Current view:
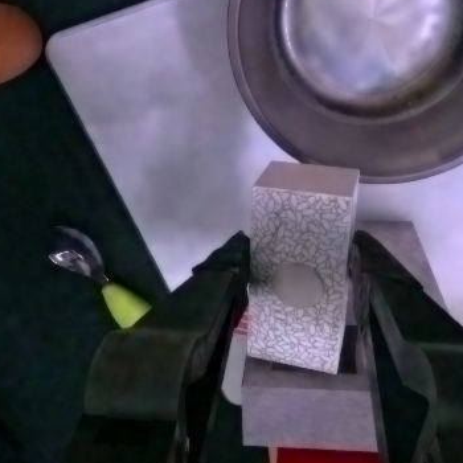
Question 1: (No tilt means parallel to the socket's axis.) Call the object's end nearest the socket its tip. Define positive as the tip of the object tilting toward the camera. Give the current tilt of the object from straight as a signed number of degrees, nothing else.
3
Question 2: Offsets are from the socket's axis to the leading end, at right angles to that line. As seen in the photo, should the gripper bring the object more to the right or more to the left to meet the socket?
It should bring it more to the right.
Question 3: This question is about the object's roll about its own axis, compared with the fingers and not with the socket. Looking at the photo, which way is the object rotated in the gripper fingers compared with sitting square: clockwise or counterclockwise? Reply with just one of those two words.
clockwise
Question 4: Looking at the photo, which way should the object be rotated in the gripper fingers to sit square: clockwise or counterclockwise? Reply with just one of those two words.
counterclockwise
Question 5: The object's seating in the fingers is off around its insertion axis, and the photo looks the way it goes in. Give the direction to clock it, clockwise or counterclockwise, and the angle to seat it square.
counterclockwise, 11°
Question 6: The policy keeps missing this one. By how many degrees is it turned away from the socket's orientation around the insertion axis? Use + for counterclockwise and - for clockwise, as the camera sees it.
-12°
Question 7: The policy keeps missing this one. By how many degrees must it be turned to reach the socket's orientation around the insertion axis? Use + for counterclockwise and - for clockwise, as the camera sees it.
12°
